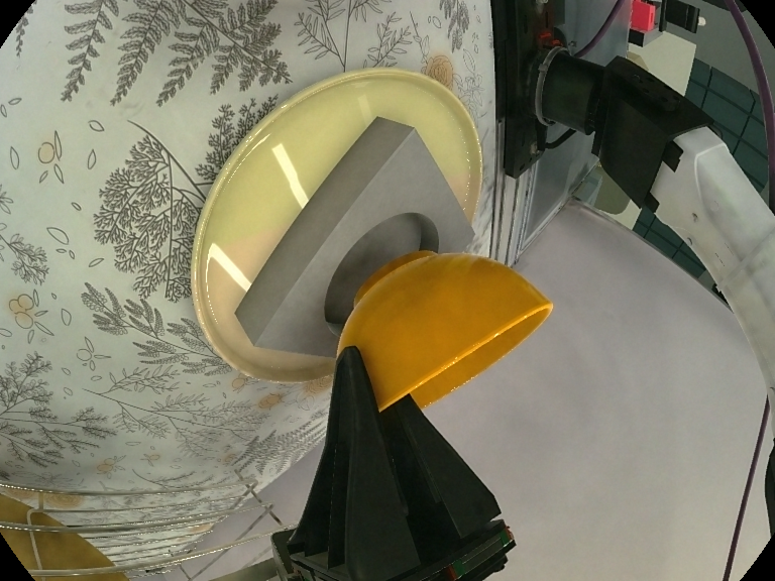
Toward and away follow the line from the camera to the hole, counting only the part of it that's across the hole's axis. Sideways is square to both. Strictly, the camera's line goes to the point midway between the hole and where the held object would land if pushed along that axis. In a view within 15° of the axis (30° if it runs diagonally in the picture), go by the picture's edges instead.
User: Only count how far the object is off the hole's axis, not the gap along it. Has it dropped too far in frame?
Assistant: No
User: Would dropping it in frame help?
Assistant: Yes
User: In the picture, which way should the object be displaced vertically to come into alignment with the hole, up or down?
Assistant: Down
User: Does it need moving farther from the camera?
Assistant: Yes.
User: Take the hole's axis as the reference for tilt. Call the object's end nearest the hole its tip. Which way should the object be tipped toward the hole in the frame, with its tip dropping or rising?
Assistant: dropping
